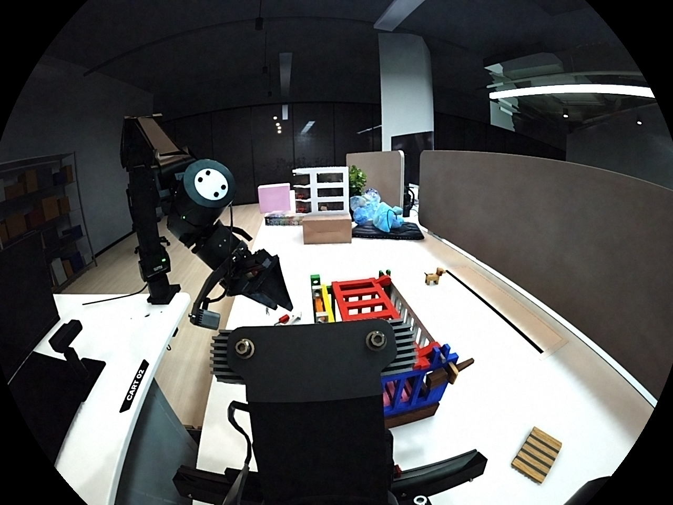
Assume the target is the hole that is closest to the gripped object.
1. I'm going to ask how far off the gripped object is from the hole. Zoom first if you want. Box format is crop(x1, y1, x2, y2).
crop(270, 270, 370, 370)
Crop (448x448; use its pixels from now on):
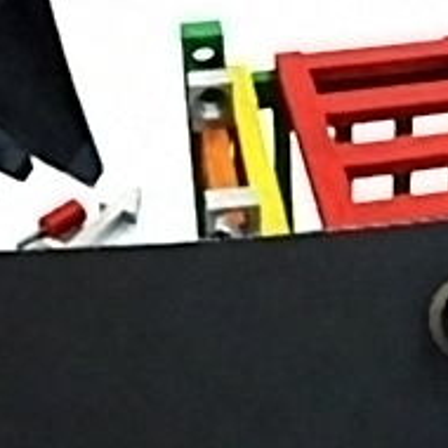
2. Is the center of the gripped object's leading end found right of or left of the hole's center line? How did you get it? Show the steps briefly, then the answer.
Leading end at (220, 222), hole at (235, 227)
Gap along the axis ≈ 3.7 mm
Pushed straight in, it lands at (219, 214)
Its miss has a component of 13.5 px left
Scale that way ≈ 3.84 px/mm
Offset = 13.5 / 3.84 = 3.5 mm
Answer: left
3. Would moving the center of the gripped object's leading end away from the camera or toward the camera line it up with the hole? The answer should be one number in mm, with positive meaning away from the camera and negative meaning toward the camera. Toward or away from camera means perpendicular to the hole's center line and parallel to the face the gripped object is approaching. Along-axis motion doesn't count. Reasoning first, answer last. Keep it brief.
Leading end at (220, 222), hole at (235, 227)
Gap along the axis ≈ 3.7 mm
Pushed straight in, it lands at (219, 214)
Its miss has a component of 15.2 px toward the camera
Scale that way ≈ 3.03 px/mm
Offset = 15.2 / 3.03 = 5.0 mm
Answer: 5.0
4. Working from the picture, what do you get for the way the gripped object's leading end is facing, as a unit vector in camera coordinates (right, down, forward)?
[-0.08, -0.45, 0.89]
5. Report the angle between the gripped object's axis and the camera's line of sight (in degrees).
43 degrees
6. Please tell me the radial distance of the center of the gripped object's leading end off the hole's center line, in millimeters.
6.1 mm
